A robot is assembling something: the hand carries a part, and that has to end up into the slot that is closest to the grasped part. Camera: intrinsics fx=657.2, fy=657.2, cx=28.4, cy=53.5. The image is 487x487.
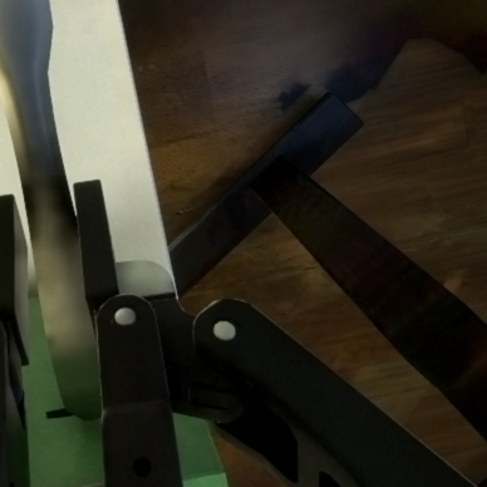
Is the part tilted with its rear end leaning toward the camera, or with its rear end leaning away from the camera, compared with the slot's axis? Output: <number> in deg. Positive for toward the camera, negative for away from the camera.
15

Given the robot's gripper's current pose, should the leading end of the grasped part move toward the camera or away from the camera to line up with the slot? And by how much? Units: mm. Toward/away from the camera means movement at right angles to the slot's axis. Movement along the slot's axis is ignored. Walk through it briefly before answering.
Leading end at [92, 416], slot at [73, 411]
Gap along the axis ≈ 1.0 mm
Pushed straight in, it lands at [93, 419]
Its miss has a component of 12.9 px toward the camera
Scale that way ≈ 2.17 px/mm
Offset = 12.9 / 2.17 = 5.9 mm
Final answer: away, 5.9 mm

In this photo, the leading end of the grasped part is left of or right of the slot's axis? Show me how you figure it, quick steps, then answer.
Leading end at [92, 416], slot at [73, 411]
Gap along the axis ≈ 1.0 mm
Pushed straight in, it lands at [93, 419]
Its miss has a component of 17.9 px right
Scale that way ≈ 3.15 px/mm
Offset = 17.9 / 3.15 = 5.7 mm
Final answer: right
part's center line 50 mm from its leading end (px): [67, 295]
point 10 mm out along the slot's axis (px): [66, 383]
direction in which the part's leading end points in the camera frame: [0.18, 0.90, 0.39]
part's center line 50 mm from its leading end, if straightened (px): [60, 269]
